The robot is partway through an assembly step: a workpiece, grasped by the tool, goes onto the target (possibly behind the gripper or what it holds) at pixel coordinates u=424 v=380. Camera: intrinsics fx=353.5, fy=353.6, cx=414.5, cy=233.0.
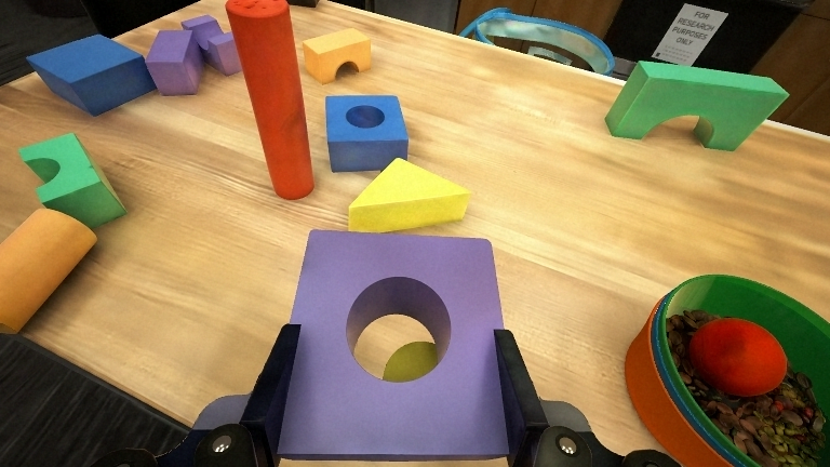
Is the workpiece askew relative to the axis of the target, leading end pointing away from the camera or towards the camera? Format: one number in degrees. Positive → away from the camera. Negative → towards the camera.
3
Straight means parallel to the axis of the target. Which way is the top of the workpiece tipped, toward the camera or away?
toward
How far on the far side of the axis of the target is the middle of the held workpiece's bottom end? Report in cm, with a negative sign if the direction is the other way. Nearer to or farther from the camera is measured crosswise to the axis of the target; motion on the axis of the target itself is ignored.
0.2
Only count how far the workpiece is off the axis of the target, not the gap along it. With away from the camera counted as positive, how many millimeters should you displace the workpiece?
-2 mm
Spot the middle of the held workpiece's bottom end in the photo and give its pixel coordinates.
[395, 355]
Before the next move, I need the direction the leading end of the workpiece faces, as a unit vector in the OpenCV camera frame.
[-0.08, 0.56, 0.82]
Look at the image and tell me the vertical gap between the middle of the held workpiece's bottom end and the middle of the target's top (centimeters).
1.6 cm
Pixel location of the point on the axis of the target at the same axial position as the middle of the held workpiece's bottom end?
[428, 370]
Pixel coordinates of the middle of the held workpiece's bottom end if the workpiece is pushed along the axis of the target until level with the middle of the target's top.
[394, 367]
